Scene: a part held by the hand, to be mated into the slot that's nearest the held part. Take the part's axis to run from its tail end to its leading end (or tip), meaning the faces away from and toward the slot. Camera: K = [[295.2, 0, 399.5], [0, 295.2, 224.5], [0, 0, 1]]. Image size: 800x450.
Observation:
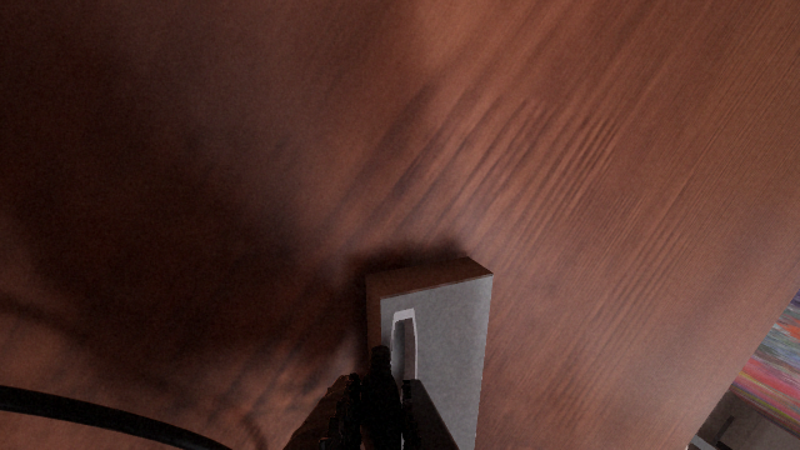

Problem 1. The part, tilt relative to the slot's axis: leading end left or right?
Left

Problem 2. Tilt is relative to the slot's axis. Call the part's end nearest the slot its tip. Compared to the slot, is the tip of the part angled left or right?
Left.

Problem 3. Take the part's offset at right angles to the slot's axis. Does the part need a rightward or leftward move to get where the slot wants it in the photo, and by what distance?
Rightward, 13 mm

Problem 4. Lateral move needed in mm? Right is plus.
13 mm

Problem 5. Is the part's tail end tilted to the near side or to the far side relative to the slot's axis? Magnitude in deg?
Near side, 10°

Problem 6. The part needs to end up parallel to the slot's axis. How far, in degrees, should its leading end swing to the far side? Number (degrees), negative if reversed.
-10
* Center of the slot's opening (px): (403, 374)
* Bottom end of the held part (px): (372, 402)
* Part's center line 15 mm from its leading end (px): (389, 440)
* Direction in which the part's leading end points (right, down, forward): [-0.38, -0.11, 0.92]
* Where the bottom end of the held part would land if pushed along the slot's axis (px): (368, 392)
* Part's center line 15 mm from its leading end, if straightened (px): (388, 448)
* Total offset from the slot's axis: 13 mm
